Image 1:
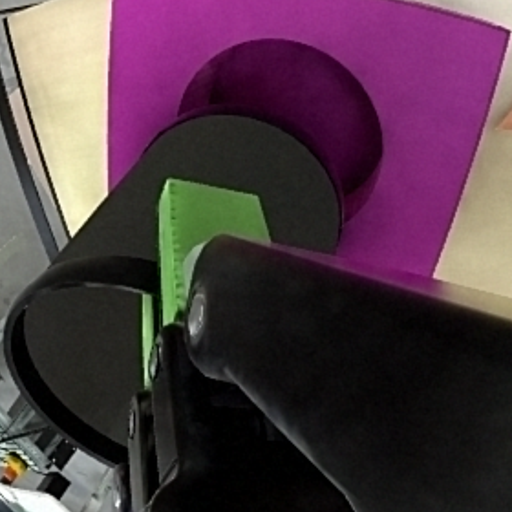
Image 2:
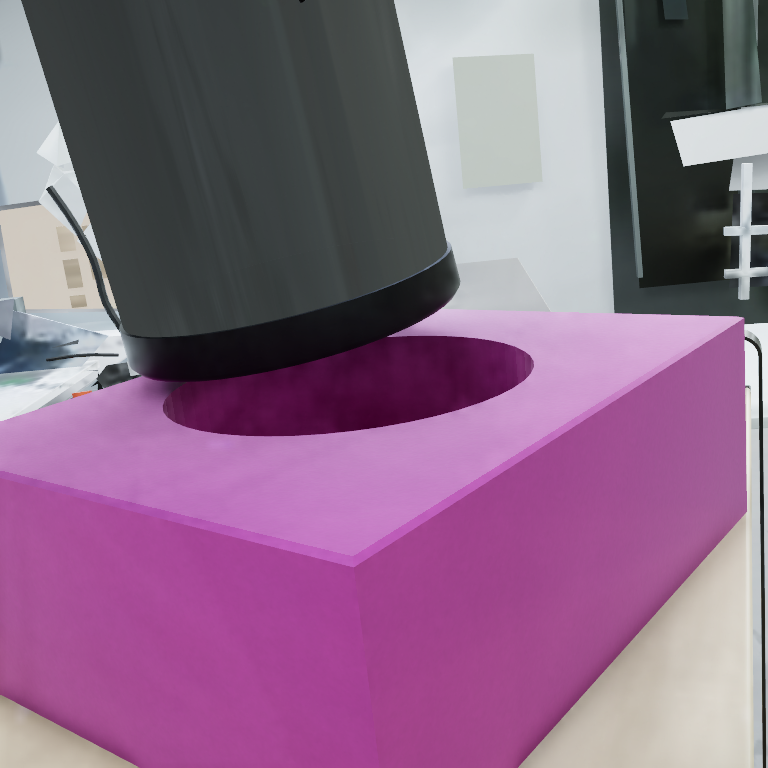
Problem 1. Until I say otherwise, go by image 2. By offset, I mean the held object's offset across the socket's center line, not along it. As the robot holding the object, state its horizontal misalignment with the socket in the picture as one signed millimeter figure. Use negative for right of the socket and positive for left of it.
+10.2 mm

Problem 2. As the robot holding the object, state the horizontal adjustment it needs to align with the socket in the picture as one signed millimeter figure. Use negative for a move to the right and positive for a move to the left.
-10.2 mm

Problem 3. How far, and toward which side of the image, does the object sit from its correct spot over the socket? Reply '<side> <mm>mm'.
left 10.2mm

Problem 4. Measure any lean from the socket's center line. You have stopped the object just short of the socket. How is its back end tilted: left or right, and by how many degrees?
Left, 6.8°

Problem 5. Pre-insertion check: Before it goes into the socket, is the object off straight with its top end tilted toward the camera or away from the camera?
Its top end is tilted 2.8° toward the camera.

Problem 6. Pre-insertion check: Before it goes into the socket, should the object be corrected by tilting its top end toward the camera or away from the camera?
Its top end should be tilted 2.8° away from the camera.

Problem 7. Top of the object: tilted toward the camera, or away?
Toward

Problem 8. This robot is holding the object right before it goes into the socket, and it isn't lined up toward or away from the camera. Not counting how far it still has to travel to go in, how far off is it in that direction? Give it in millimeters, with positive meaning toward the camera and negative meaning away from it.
-21.2 mm
